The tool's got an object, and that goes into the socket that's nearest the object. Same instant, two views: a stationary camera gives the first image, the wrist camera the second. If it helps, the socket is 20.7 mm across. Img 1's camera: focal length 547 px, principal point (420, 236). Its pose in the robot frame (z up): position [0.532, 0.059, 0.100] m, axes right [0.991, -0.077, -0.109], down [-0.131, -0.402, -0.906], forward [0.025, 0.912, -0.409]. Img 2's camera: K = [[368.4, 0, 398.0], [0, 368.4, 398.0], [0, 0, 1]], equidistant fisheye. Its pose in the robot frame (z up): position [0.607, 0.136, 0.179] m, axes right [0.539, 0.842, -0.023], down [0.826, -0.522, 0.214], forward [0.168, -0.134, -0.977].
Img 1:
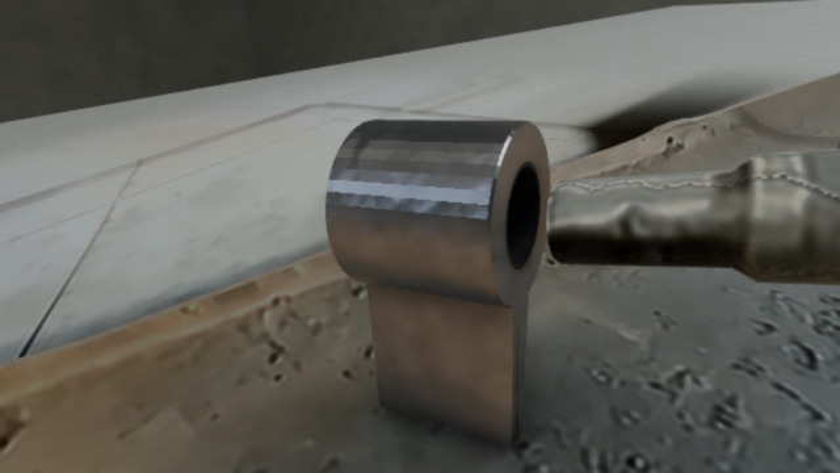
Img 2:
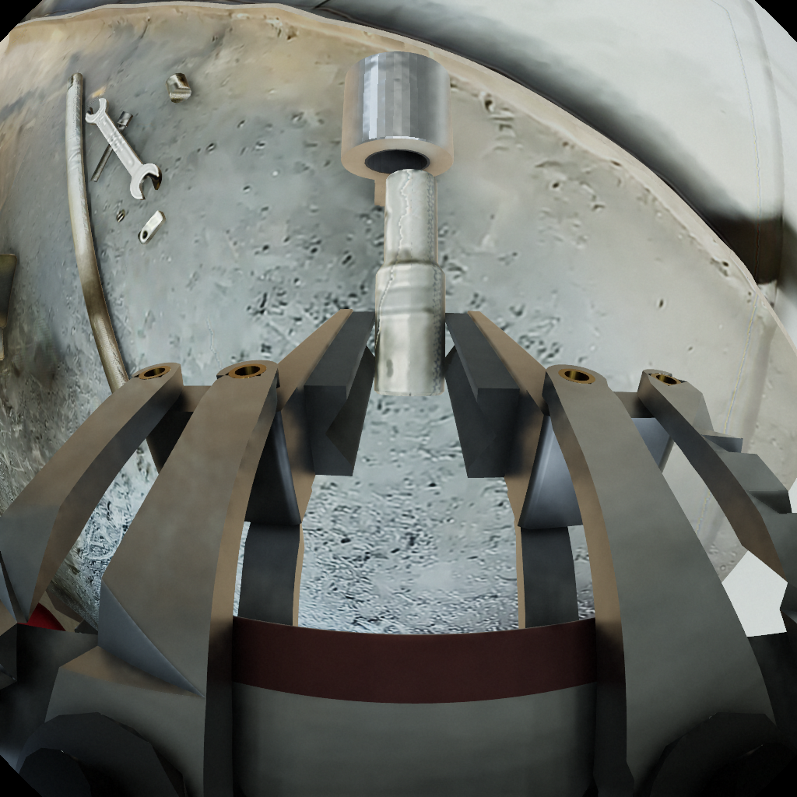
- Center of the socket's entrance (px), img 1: (524, 216)
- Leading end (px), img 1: (559, 222)
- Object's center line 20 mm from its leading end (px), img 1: (660, 220)
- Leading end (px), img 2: (411, 180)
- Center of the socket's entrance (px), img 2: (397, 162)
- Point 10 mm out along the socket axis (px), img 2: (397, 187)
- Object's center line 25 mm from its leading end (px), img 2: (411, 244)
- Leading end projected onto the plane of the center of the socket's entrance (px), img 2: (411, 165)
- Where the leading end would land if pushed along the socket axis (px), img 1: (531, 220)
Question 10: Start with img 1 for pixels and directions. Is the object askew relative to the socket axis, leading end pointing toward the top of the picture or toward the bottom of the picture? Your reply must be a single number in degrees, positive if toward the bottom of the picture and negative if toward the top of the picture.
6
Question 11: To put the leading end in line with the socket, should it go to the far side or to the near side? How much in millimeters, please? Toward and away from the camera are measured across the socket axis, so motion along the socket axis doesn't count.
6 mm to the near side
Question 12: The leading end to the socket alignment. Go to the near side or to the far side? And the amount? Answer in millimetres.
6 mm to the near side
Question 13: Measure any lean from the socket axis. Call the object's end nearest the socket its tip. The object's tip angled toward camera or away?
away
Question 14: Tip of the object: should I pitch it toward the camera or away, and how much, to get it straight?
Toward, 3°
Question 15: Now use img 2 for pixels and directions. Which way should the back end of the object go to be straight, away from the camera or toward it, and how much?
Away from the camera, 7 degrees.
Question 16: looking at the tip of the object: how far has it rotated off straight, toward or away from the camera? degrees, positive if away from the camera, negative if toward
+7°
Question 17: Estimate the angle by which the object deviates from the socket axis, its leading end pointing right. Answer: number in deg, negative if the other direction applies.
0
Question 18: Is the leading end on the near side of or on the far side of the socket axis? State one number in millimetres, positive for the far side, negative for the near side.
3
